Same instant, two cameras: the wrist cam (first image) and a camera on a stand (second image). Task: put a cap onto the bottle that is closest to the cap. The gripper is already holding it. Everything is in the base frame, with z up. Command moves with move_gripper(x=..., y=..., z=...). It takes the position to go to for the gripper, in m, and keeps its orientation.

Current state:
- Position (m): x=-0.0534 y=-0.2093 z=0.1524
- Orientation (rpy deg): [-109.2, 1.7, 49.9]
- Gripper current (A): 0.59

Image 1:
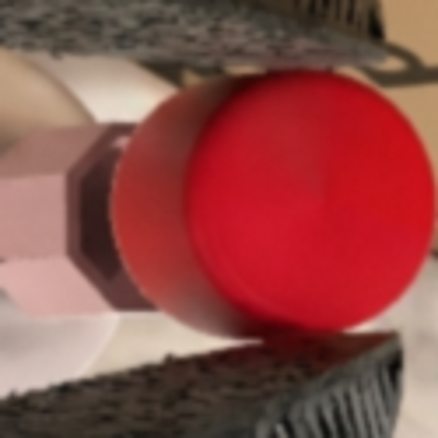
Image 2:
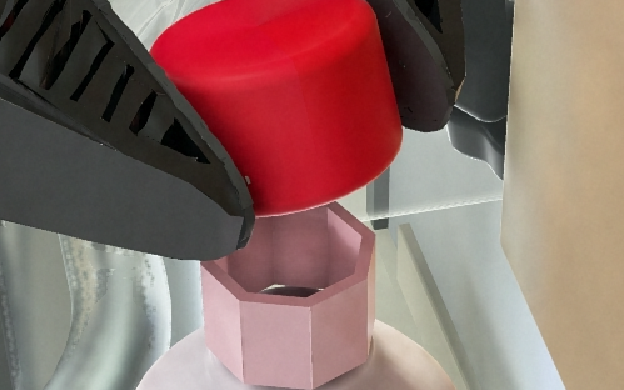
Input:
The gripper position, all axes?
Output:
x=-0.0534 y=-0.2093 z=0.1524
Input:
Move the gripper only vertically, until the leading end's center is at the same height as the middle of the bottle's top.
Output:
move_gripper(x=-0.0534, y=-0.2093, z=0.1412)
